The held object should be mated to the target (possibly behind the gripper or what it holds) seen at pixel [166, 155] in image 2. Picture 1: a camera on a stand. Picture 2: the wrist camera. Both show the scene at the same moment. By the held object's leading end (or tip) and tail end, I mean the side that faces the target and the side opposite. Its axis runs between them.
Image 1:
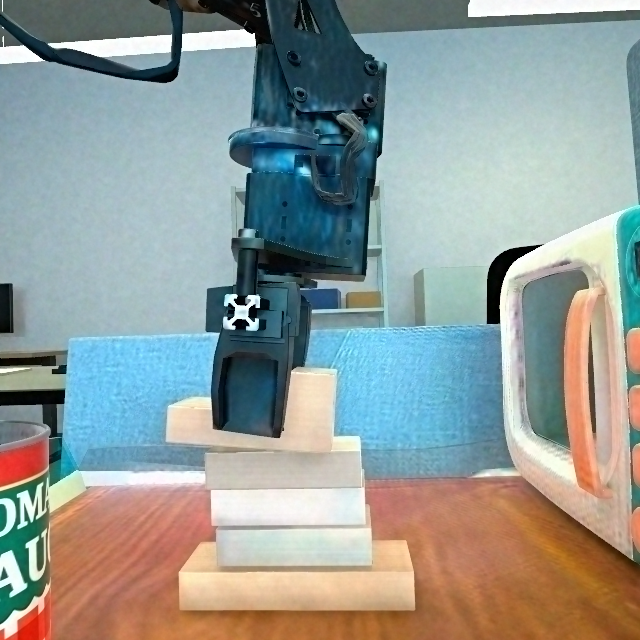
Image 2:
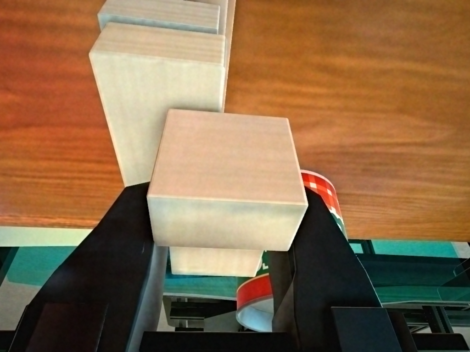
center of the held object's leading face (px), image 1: (254, 440)
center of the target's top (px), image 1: (286, 443)
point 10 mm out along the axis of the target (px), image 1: (285, 419)
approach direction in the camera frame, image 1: [0.03, 1.00, -0.02]
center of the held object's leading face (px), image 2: (220, 192)
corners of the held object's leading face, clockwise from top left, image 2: (167, 107), (288, 116), (253, 245), (176, 241)
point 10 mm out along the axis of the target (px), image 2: (160, 182)
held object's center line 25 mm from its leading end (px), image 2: (218, 265)
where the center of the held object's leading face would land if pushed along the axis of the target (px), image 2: (220, 180)
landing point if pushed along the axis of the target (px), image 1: (254, 452)
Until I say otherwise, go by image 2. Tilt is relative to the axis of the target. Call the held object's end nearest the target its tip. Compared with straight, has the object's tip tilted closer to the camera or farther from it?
Farther from the camera.
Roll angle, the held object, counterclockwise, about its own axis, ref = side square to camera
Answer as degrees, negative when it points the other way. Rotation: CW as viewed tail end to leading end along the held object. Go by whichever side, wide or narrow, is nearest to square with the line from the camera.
-3
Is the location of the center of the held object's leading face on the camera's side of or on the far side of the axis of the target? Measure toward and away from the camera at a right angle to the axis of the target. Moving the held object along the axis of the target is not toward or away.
far side
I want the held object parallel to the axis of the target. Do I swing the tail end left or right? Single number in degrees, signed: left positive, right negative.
0
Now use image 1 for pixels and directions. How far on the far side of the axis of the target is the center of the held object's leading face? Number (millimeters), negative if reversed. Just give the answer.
-15.1
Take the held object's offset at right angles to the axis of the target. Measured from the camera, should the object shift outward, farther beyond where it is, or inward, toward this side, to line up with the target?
Outward
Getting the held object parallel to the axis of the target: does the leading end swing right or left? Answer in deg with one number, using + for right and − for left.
5
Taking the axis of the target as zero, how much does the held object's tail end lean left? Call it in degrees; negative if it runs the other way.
-5
